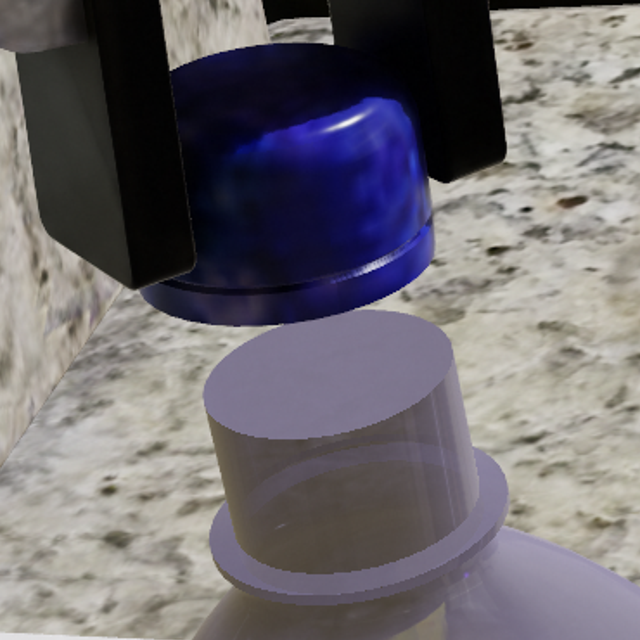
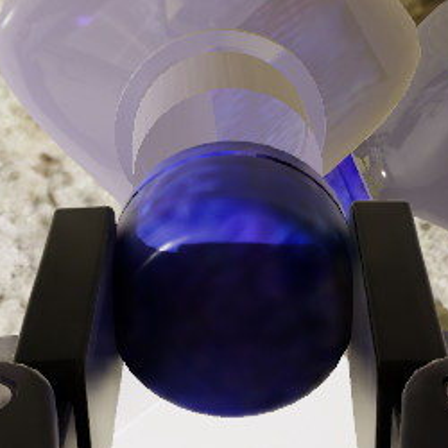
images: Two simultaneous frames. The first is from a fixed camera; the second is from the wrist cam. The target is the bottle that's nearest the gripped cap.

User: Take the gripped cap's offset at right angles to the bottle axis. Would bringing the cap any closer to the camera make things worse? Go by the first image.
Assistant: No
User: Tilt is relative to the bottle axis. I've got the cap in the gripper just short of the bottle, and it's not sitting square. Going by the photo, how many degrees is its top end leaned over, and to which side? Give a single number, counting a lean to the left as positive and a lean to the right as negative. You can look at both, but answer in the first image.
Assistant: -4.3°
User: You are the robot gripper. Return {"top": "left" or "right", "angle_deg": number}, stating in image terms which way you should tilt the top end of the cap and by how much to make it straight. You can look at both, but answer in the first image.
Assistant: {"top": "left", "angle_deg": 4.3}
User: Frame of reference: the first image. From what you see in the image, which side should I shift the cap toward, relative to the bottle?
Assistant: The right
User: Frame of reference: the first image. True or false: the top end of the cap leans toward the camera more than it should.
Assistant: False
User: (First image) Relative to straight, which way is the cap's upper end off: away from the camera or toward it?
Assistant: Its upper end is off away from the camera.
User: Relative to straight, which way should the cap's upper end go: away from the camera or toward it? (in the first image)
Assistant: Its upper end should go toward the camera.
